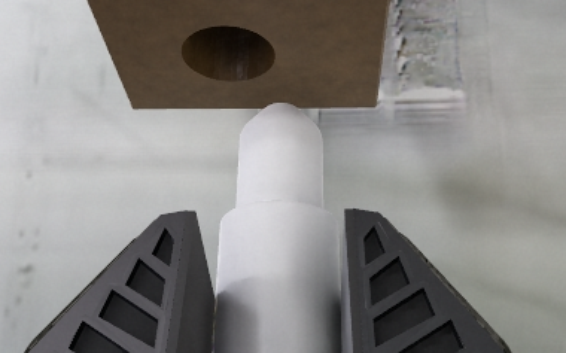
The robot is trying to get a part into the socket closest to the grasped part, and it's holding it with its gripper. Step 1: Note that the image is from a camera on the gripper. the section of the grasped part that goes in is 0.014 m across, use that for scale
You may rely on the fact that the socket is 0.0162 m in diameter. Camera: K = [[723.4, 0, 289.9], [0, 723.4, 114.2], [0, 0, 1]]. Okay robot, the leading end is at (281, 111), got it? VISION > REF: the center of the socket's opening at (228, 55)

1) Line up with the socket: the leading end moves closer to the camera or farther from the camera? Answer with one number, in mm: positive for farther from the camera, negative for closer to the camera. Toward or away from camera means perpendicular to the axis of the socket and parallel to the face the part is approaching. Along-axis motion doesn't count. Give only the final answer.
-4

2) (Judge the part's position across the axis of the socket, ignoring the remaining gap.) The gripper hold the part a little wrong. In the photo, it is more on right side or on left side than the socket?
Right side

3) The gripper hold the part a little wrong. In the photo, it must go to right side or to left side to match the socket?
Left side
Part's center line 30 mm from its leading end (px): (278, 278)
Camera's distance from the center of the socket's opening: 12.6 cm
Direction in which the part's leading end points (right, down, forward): [0.01, -0.84, 0.53]
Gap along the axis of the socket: 8 mm
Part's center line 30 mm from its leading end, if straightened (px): (277, 280)
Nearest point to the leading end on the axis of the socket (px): (225, 95)
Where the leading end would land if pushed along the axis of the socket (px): (282, 72)
